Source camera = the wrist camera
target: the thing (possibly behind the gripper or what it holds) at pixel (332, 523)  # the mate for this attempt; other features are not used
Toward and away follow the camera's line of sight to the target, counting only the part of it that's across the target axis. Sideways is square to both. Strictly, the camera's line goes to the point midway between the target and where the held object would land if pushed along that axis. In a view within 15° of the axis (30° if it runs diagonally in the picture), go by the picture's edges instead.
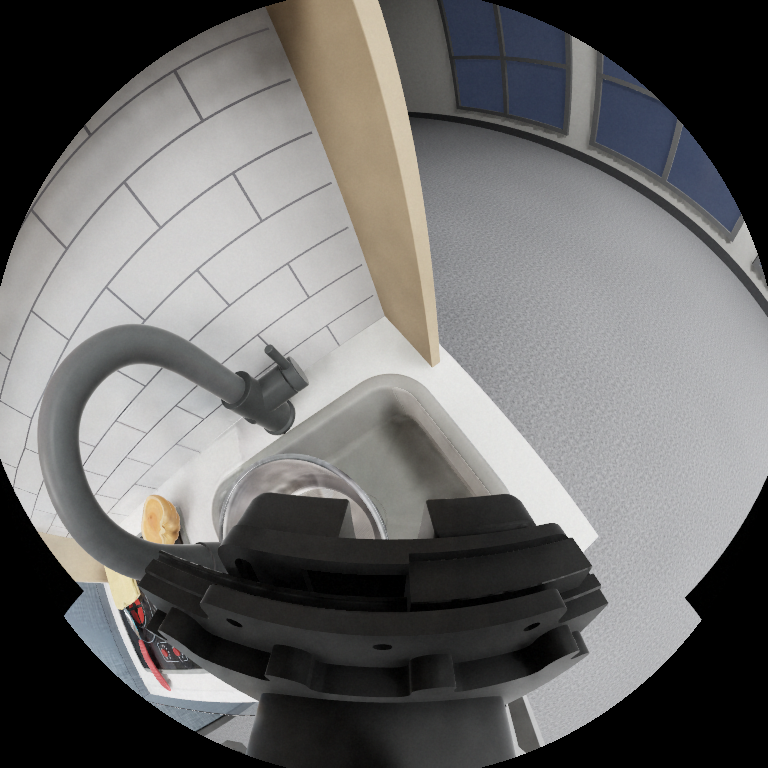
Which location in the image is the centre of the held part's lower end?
(323, 539)

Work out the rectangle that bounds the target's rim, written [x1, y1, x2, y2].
[210, 368, 517, 648]

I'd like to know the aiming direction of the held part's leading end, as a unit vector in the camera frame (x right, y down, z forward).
[0.23, 0.35, 0.91]

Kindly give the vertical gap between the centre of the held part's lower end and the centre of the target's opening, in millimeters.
10

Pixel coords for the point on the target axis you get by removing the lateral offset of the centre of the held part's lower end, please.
(327, 524)

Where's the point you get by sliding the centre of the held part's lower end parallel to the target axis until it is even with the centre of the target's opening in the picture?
(329, 538)

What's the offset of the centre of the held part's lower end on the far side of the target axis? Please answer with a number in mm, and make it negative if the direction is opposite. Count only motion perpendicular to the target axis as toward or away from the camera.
6

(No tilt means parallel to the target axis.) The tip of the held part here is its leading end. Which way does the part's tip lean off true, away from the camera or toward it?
Toward

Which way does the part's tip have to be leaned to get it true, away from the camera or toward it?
Away

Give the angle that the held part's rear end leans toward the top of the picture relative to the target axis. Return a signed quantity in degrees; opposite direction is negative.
-3.5

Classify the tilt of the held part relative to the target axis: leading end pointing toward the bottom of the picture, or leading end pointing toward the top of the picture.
Up
